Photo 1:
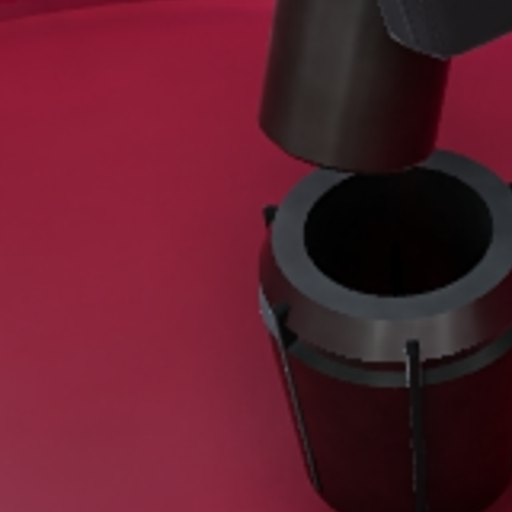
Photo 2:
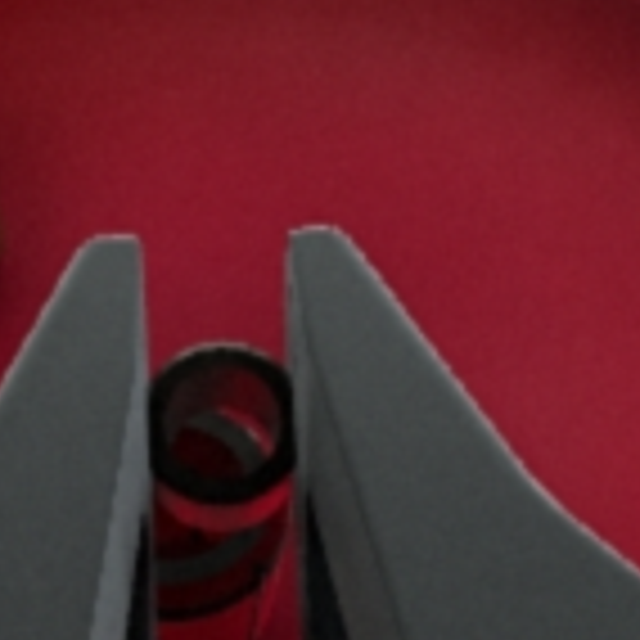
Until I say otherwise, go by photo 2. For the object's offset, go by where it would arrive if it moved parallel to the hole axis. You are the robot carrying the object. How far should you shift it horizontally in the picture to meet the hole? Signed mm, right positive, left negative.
-3.5 mm
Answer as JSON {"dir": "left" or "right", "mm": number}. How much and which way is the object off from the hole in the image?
{"dir": "right", "mm": 3.5}
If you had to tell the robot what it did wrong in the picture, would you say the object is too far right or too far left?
I'd say it's too far right.
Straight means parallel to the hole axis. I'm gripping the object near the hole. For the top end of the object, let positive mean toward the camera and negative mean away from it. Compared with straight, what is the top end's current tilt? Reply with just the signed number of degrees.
20
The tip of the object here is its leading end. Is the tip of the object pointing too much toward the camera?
No
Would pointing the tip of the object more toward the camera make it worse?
No
